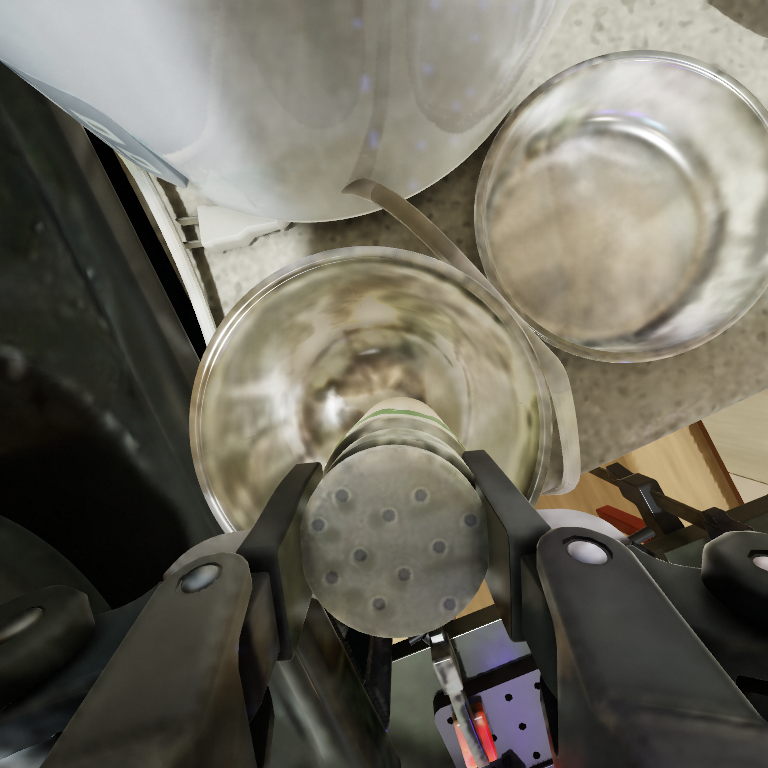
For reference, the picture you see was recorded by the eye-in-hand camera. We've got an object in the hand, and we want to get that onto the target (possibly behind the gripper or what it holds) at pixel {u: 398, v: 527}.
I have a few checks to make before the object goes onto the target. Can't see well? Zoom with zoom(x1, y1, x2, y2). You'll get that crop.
zoom(170, 300, 560, 690)
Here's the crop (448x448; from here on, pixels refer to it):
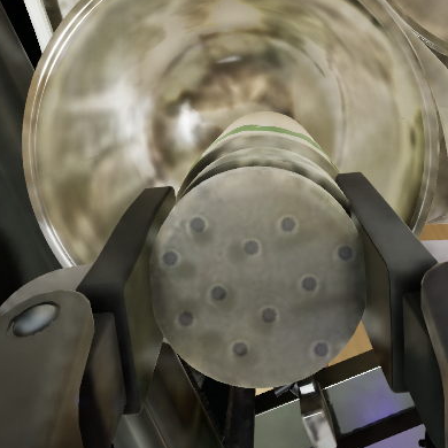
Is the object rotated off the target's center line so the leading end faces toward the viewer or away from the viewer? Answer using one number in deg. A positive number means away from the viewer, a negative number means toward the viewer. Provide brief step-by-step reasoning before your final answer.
If it were straight, the object would be seen about 28° from end-on
It's seen about 27° from end-on
Its tail end leans 28 - 27 = 1° toward the viewer, so its leading end points away from the viewer
Final answer: 1
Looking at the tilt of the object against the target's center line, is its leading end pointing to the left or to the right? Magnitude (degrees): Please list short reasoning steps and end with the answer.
Leading end at (257, 268)
10 mm back along its center line: (259, 299)
If it were straight, that would be at (256, 300)
The difference has a component of 3.5 px to the right
At about 6.28 px/mm, that's 3.5 / 6.28 = 0.6 mm
Its tail end leans asin(0.6 / 10) = 3° that way, so its leading end points to the left
Final answer: left, 3 deg
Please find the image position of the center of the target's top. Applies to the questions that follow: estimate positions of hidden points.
(262, 261)
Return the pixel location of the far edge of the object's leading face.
(254, 369)
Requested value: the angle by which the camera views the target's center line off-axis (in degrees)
27 deg
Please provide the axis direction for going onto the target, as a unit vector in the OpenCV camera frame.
[0.06, -0.03, 1.00]
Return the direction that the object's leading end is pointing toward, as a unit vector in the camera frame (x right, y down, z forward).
[0.00, -0.03, 1.00]
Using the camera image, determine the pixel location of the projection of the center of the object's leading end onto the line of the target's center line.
(262, 268)
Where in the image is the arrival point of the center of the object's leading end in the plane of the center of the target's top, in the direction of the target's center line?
(258, 260)
